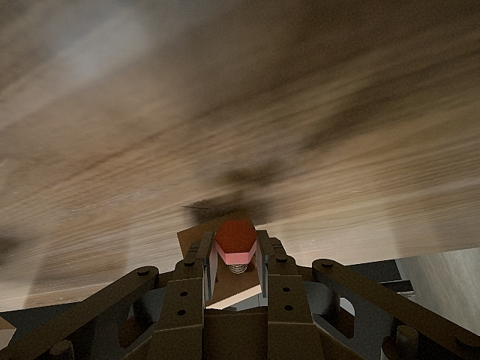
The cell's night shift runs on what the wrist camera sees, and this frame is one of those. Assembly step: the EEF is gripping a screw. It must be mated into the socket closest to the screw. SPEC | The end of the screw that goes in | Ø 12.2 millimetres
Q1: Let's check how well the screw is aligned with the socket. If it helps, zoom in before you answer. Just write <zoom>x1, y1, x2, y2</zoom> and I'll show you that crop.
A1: <zoom>200, 200, 300, 300</zoom>
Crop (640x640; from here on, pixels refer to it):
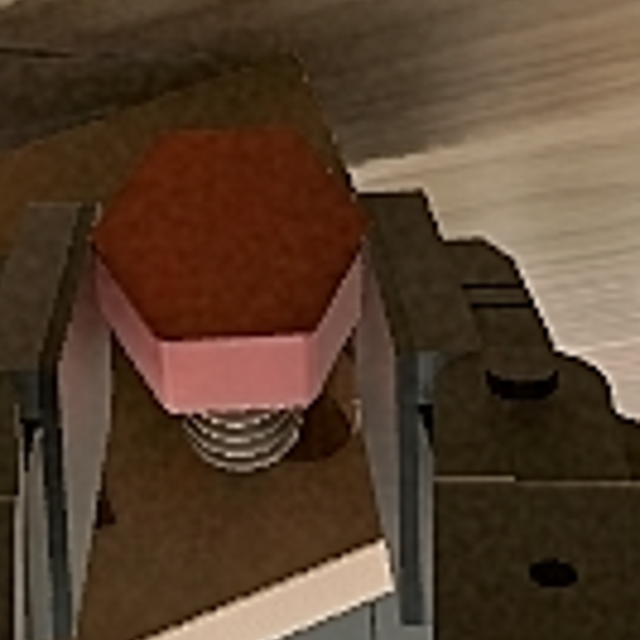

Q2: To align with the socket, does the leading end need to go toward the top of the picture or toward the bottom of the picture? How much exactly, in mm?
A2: Up, 2.9 mm

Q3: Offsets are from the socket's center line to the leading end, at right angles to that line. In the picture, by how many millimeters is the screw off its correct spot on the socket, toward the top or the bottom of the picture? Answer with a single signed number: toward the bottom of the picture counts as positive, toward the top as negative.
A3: +2.9 mm

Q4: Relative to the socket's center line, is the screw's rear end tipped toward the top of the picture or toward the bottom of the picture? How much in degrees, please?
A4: Up, 15 deg

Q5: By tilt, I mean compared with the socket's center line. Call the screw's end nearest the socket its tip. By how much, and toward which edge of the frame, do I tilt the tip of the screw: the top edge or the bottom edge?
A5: 15° toward the top edge

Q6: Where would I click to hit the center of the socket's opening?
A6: [302, 397]

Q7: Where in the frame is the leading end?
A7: [242, 417]

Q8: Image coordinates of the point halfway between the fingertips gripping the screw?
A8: [230, 323]

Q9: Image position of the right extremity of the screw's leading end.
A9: [301, 416]

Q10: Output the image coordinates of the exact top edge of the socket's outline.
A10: [301, 334]

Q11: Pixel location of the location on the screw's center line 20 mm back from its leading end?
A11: [235, 311]

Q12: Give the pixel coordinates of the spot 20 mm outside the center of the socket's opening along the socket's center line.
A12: [308, 344]

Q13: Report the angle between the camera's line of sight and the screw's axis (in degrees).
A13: 28 deg

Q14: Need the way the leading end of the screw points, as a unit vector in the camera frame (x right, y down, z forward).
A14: [0.03, 0.72, 0.69]

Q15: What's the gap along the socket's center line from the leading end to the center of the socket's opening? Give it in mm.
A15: Unclear from nearly end-on: about 0 to 11 mm. A look from the side would help.

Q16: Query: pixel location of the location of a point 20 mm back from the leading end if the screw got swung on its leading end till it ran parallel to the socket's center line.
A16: [242, 364]

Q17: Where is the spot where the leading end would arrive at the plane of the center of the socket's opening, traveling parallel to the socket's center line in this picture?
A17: [242, 425]

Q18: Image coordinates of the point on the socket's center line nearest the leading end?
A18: [303, 388]
